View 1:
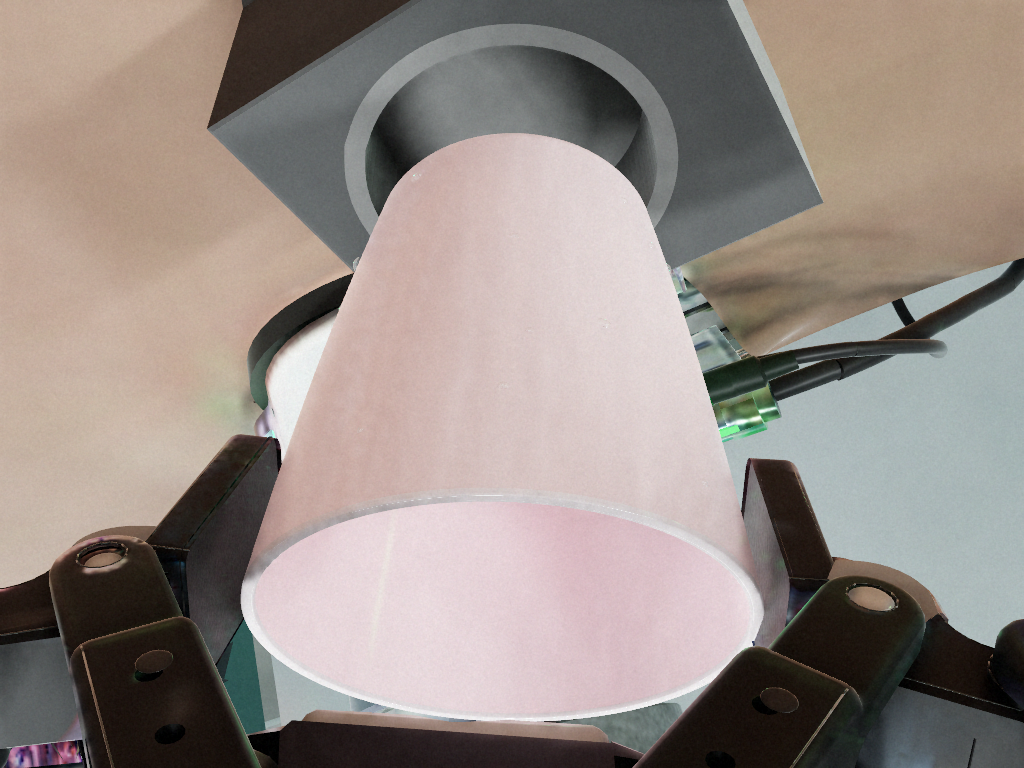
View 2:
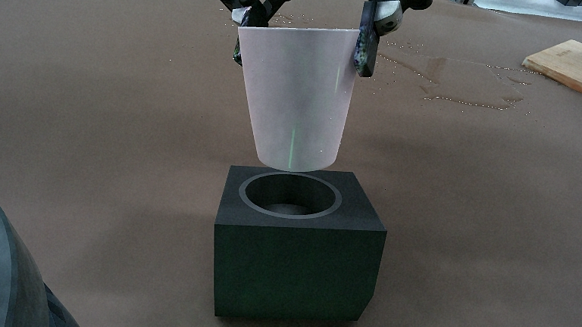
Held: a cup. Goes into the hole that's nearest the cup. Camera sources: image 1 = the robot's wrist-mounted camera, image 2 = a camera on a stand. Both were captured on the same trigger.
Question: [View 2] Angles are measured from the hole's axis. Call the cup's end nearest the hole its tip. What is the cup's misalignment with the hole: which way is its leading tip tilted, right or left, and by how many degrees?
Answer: Right, 4 degrees

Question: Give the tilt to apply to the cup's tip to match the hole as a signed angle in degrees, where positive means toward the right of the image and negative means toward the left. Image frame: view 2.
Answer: -4°

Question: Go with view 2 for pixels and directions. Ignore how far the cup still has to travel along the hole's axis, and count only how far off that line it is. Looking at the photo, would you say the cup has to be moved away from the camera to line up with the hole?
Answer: No

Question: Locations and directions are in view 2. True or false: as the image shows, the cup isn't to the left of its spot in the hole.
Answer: True

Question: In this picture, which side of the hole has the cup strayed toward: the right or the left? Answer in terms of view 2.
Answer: It has strayed toward the right.

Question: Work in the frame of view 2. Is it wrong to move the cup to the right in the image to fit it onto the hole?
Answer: Yes
